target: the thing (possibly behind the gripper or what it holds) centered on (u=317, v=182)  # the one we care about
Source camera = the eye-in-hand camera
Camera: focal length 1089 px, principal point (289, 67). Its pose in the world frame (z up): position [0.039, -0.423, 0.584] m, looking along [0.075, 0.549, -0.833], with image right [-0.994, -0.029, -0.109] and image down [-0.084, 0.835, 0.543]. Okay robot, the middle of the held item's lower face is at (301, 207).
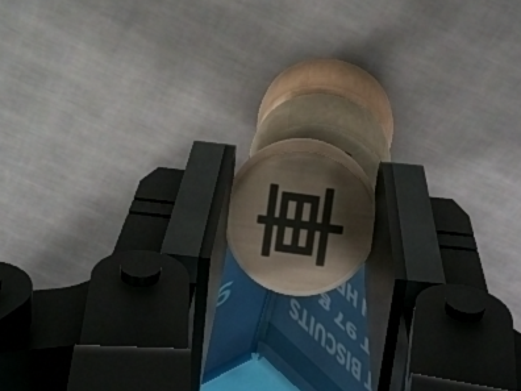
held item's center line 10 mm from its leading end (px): (300, 223)
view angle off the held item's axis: 15 degrees
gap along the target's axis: 8 mm
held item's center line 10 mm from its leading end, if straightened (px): (294, 248)
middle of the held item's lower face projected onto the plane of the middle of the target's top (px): (305, 179)

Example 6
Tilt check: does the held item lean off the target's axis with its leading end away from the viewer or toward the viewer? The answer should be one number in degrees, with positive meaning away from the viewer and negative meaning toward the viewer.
+26

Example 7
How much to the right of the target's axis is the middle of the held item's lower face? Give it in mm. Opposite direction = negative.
-2

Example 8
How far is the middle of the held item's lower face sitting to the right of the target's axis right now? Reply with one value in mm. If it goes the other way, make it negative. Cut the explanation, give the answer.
-2

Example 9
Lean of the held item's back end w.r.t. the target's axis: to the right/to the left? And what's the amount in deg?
2 degrees right

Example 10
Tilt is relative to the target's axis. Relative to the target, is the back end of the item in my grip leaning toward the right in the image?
Yes

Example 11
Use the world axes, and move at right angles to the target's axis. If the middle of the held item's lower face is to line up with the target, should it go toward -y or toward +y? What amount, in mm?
0 mm

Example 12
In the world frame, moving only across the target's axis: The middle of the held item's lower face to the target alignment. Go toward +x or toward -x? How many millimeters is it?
2 mm -x

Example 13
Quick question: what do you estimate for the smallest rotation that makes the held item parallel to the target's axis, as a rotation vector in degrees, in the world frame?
[-26, 4, 0]

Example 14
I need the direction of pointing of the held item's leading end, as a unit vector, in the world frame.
[0.07, 0.44, -0.90]
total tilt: 26 degrees
